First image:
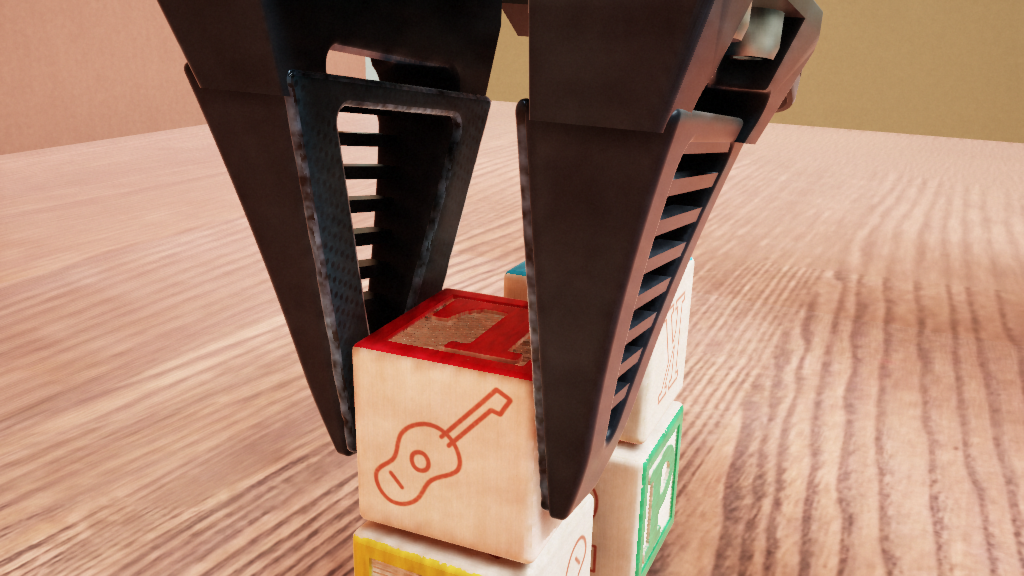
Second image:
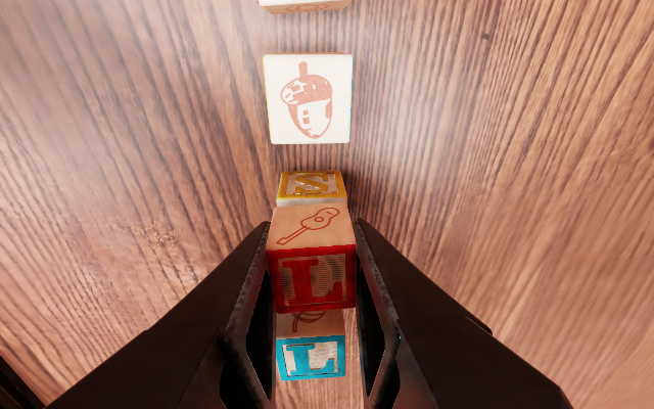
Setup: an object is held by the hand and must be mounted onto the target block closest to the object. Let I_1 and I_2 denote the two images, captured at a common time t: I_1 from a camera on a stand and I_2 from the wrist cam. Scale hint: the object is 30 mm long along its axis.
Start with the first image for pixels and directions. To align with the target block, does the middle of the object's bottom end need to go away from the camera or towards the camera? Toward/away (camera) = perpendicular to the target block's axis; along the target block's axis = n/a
Towards
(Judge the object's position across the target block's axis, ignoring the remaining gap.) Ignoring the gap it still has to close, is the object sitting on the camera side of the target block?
No
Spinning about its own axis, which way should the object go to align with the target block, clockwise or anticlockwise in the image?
It should go clockwise.
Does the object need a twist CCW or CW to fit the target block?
It needs a 2.6° twist CW.
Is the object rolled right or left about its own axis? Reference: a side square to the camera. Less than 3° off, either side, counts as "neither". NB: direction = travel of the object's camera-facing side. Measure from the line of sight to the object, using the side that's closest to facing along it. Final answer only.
Left
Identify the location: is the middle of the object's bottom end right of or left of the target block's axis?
Right
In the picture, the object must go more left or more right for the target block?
More left
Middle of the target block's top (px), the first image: [478, 510]
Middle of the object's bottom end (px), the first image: [483, 496]
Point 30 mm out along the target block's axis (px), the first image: [480, 338]
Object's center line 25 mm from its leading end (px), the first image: [484, 355]
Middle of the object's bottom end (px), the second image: [312, 233]
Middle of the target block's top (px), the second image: [312, 227]
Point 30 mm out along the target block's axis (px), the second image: [314, 276]
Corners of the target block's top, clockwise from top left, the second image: [275, 198], [348, 196], [345, 253], [281, 256]
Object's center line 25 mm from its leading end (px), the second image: [313, 272]
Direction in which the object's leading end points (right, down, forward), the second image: [-0.06, -0.47, 0.88]
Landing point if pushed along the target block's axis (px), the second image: [312, 230]
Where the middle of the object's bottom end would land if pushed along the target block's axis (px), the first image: [483, 506]
